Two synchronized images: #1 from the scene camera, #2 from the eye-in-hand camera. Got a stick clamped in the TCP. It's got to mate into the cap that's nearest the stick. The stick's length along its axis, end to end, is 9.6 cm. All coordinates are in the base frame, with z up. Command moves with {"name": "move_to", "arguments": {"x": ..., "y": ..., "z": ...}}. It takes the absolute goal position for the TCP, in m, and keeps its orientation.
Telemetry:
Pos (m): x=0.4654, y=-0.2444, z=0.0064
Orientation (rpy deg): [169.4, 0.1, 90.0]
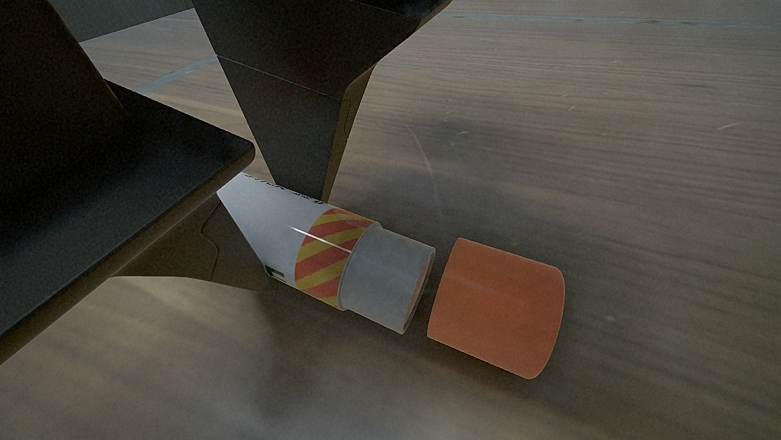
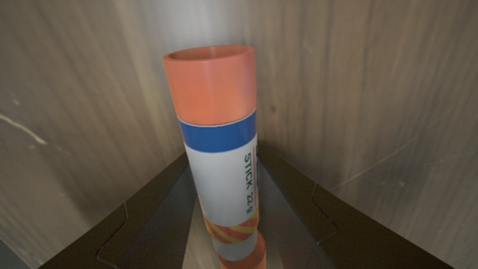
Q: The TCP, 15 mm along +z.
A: {"name": "move_to", "arguments": {"x": 0.4654, "y": -0.2444, "z": 0.0214}}
